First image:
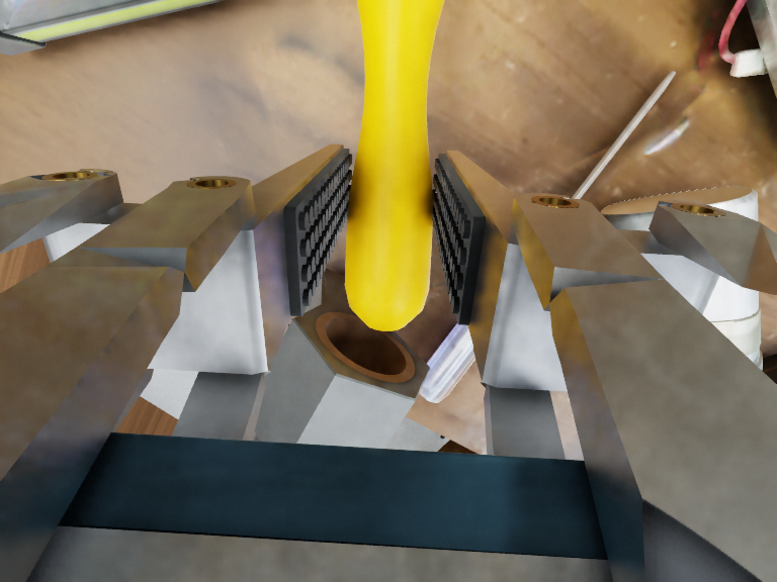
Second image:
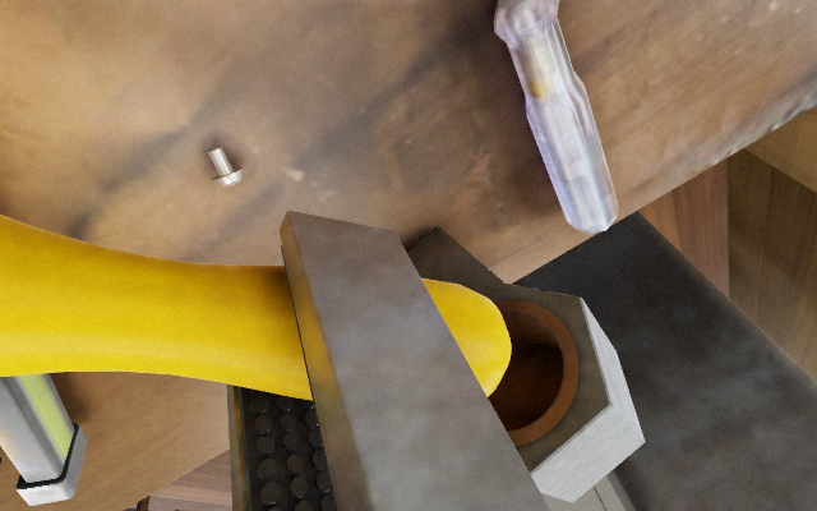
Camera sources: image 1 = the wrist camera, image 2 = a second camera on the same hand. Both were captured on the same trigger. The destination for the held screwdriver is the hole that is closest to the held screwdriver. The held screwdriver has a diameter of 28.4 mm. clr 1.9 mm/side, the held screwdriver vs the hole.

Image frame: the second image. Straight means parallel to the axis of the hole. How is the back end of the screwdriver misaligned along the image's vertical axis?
Tilted down

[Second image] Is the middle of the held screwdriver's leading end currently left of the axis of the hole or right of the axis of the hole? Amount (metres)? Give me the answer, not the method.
0.0017 m right

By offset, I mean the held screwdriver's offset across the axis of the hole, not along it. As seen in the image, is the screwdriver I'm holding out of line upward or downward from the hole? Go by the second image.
upward

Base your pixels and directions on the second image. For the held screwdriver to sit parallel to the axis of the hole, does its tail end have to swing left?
No

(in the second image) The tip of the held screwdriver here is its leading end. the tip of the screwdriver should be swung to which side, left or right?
left
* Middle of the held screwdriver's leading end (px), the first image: (385, 322)
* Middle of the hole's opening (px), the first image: (366, 344)
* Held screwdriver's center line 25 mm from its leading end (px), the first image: (387, 253)
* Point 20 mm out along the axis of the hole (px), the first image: (393, 298)
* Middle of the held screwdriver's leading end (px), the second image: (490, 348)
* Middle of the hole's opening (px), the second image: (501, 367)
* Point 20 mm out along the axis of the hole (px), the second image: (467, 340)
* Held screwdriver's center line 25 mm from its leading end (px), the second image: (405, 340)
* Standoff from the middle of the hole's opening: 0.0106 m
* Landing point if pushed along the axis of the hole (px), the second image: (507, 362)
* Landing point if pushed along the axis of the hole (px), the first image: (371, 346)

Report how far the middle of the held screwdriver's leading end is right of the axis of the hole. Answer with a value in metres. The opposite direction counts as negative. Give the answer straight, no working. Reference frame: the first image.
0.0018

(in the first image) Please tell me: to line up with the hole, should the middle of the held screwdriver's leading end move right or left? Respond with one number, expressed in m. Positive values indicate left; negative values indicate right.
0.0018
